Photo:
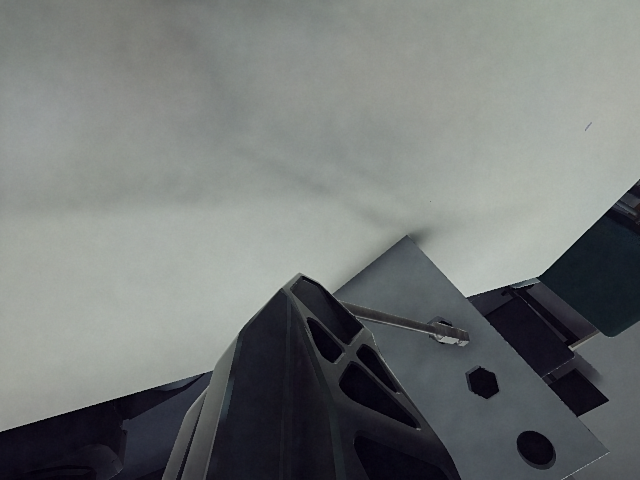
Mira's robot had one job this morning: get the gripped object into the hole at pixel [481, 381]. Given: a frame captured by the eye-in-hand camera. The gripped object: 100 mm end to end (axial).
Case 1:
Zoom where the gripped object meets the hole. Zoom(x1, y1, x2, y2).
zoom(370, 240, 570, 440)
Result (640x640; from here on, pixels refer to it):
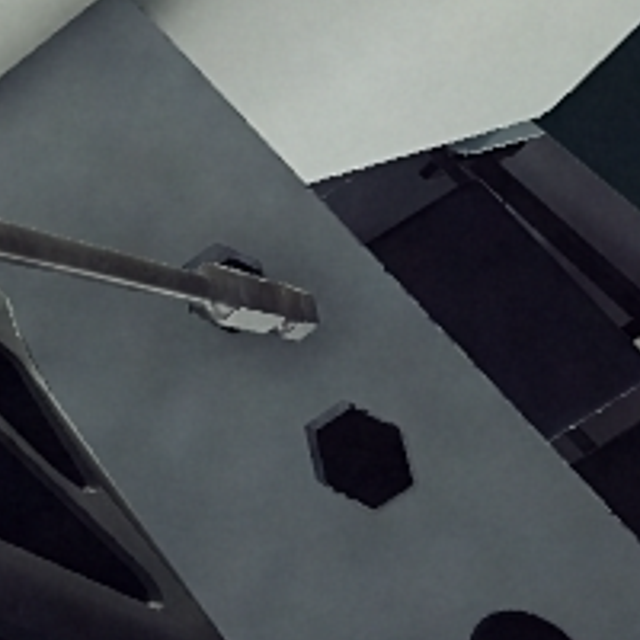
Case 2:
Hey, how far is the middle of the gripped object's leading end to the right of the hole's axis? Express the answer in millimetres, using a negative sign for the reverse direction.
-3
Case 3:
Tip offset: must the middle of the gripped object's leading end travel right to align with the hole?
Yes
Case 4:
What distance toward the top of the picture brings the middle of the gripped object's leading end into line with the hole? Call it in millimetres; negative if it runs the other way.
-17
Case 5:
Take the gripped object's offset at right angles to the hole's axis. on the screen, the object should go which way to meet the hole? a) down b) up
a
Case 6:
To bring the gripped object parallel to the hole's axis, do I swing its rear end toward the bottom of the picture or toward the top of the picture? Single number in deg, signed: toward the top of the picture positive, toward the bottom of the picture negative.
2
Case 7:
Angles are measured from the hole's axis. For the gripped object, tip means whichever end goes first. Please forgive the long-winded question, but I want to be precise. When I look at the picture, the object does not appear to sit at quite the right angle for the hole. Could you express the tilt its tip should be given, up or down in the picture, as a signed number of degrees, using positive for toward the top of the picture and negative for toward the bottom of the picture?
-2°
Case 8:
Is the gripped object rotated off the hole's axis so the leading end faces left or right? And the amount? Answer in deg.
14 deg right
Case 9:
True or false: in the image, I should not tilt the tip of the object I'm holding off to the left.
False
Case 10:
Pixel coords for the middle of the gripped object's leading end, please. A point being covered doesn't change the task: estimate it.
x=295, y=312
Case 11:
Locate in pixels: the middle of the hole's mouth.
x=357, y=454
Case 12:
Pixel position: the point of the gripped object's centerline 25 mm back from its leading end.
x=213, y=292
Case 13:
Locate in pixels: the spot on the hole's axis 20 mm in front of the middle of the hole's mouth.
x=341, y=445
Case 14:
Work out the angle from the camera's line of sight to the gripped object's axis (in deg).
20
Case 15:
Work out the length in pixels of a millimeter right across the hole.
8.2
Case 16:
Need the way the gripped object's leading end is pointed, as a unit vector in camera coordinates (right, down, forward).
[0.69, 0.31, 0.65]
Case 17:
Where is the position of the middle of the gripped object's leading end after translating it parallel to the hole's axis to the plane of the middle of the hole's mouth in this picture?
x=307, y=326
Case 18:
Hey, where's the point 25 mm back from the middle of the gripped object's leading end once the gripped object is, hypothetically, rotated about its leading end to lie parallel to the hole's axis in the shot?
x=263, y=277
